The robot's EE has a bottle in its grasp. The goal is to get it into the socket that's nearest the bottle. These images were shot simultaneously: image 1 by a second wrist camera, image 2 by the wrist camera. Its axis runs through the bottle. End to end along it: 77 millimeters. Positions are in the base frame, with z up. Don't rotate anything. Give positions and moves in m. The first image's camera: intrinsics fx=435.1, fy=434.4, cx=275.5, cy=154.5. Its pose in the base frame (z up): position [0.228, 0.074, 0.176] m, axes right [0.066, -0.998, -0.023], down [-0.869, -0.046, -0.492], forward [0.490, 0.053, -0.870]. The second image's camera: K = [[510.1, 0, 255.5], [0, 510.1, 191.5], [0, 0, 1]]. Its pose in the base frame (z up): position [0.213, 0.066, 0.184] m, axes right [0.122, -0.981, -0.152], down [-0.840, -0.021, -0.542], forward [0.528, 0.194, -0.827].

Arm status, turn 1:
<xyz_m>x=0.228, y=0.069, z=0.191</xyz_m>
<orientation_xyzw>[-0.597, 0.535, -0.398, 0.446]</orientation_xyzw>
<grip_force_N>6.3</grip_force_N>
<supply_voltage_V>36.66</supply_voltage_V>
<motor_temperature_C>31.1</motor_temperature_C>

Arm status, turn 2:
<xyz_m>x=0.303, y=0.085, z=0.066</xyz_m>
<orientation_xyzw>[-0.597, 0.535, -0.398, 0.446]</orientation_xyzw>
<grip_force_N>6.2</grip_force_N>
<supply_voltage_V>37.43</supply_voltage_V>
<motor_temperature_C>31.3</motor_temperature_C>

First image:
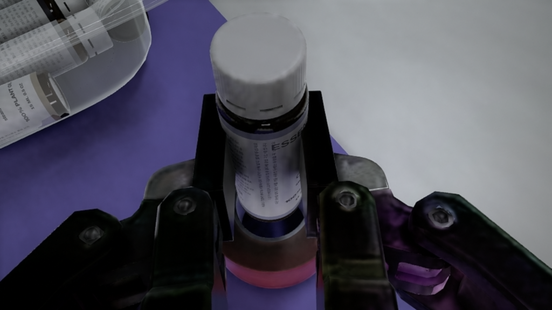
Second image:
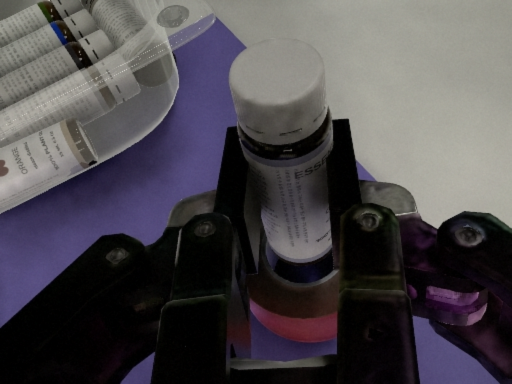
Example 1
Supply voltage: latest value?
37.43 V
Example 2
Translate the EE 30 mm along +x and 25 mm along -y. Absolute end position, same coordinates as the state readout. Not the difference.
x=0.333, y=0.060, z=0.066
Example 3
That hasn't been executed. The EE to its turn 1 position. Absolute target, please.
x=0.228, y=0.069, z=0.191
